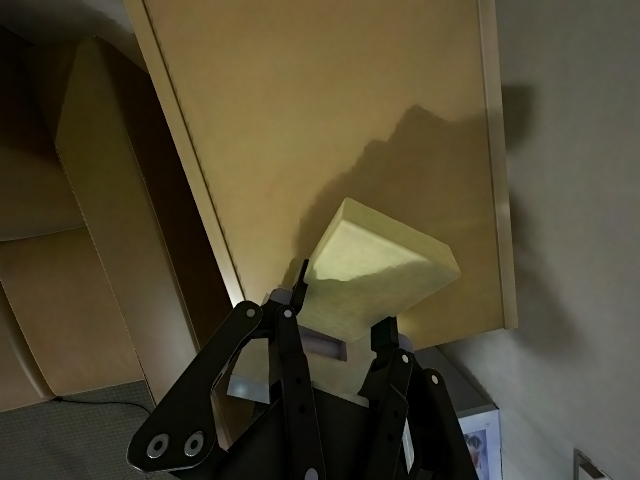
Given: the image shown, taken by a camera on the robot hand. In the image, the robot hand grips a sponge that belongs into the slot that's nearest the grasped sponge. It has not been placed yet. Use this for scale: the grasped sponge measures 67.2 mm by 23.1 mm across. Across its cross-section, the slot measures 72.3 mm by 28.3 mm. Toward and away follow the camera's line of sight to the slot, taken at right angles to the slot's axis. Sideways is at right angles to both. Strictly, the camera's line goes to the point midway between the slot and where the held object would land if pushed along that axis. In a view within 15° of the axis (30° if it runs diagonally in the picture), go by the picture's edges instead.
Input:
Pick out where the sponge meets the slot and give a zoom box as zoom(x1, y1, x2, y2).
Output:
zoom(230, 130, 540, 440)
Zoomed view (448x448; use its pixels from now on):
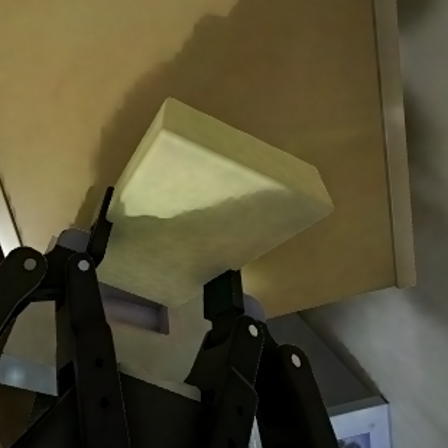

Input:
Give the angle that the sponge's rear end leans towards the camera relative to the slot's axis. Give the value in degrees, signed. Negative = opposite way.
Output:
+14

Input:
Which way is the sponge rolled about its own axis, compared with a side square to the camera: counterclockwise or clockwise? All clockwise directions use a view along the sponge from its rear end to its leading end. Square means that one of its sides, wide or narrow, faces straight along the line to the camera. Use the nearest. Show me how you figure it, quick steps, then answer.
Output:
Across its leading end, its midline runs from (77,254) to (175,291)
Square to the camera, that would run from (93,233) to (166,318)
So it's rolled about 31° counterclockwise
Final answer: counterclockwise

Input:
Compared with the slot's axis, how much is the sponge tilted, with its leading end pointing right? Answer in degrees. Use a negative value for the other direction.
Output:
-10

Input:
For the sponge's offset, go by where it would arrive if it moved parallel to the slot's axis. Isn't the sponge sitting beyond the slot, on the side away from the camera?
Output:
No

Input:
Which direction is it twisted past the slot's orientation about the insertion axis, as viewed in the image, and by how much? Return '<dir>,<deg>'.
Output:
clockwise,2

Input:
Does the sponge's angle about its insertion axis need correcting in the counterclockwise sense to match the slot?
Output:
Yes.

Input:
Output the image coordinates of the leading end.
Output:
(127,273)

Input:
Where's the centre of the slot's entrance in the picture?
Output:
(118,302)

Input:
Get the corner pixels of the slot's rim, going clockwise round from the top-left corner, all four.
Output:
(71,271), (166,297), (169,335), (61,307)

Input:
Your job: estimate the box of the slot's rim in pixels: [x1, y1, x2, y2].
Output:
[61, 271, 169, 335]

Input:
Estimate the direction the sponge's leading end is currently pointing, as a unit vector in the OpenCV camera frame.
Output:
[-0.38, 0.65, 0.66]

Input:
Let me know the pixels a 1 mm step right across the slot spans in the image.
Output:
1.5

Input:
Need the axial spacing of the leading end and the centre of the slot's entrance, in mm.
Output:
30.9 mm

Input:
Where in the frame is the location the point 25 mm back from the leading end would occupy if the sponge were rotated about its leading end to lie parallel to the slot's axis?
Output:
(141,244)

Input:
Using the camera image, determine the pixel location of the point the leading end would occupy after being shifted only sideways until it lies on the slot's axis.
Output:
(132,271)

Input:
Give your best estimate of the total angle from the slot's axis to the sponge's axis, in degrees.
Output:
18 degrees
